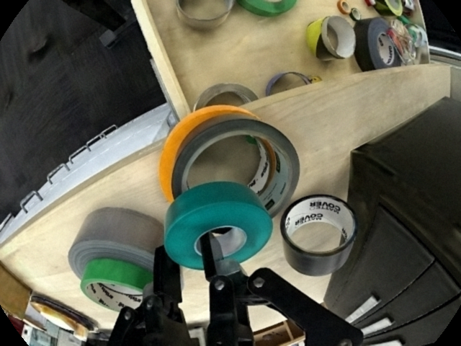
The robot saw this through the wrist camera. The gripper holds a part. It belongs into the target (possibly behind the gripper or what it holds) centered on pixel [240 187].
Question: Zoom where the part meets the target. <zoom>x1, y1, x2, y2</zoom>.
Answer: <zoom>90, 96, 340, 346</zoom>
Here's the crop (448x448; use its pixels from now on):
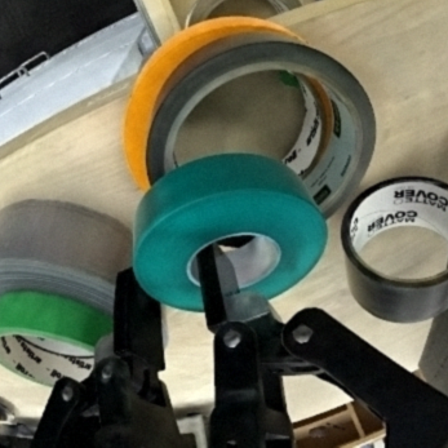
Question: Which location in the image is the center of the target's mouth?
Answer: (269, 163)
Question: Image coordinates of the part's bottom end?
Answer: (224, 226)
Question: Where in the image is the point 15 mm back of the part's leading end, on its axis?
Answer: (232, 255)
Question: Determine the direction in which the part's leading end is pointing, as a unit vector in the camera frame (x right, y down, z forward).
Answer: [-0.25, -0.52, 0.82]
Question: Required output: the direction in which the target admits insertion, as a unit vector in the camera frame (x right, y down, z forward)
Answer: [-0.22, -0.46, 0.86]
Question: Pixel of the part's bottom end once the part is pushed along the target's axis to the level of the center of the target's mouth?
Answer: (221, 215)
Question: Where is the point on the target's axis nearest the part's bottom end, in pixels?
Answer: (273, 173)
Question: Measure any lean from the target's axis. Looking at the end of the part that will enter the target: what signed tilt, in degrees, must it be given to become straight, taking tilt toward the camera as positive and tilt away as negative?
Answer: -4°
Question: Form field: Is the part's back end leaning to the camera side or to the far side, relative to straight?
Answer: The back end leans 4° to the far side.
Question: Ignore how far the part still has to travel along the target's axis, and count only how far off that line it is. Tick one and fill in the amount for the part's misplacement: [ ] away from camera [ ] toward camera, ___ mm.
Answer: Away from camera, 18.0 mm
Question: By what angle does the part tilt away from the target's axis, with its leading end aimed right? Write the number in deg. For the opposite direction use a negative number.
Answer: -1
